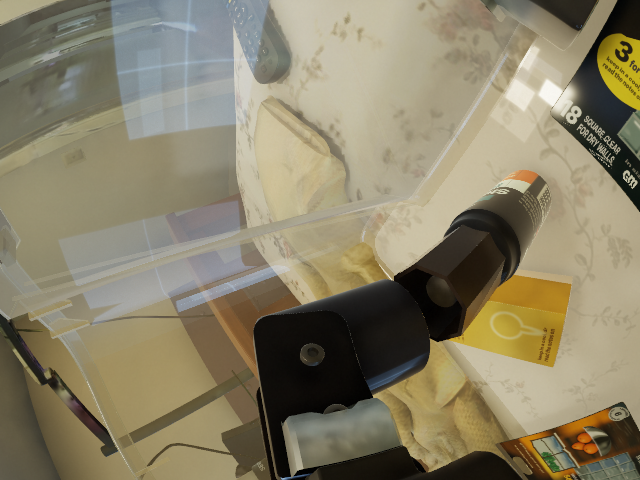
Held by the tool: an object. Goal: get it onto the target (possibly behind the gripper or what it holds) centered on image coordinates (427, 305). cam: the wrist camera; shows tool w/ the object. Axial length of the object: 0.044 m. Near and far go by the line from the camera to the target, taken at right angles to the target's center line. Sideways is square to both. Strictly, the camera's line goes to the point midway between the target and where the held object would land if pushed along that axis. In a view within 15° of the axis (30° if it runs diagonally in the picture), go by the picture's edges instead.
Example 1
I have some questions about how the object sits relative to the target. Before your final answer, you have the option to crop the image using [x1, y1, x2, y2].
[320, 230, 490, 400]
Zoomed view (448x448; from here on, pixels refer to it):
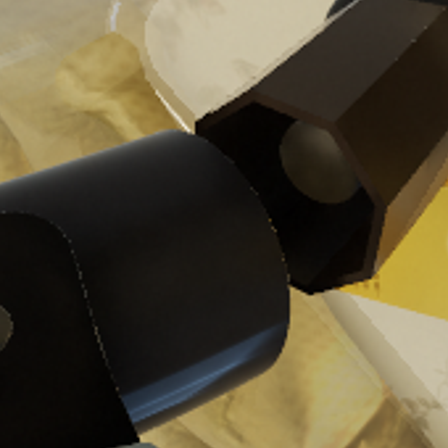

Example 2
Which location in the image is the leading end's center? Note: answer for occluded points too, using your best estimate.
(200,257)

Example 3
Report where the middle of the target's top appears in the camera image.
(282,199)

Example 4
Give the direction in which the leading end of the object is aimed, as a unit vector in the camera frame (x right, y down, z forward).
[0.91, -0.21, 0.37]

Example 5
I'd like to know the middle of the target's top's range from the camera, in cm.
9.6 cm

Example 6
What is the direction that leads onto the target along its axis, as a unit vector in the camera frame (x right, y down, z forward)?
[0.76, -0.39, 0.52]

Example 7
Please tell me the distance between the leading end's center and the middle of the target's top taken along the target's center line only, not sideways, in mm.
5.1

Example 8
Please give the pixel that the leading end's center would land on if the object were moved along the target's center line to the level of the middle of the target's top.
(224,236)

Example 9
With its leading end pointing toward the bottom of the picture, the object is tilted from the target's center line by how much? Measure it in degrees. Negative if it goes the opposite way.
16

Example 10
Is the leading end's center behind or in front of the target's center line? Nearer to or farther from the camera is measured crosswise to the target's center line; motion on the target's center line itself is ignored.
Behind

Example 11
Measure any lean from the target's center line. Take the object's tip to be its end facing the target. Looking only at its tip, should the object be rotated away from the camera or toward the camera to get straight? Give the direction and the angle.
Away from the camera, 2°

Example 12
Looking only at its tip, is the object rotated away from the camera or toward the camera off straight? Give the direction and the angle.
Toward the camera, 2°
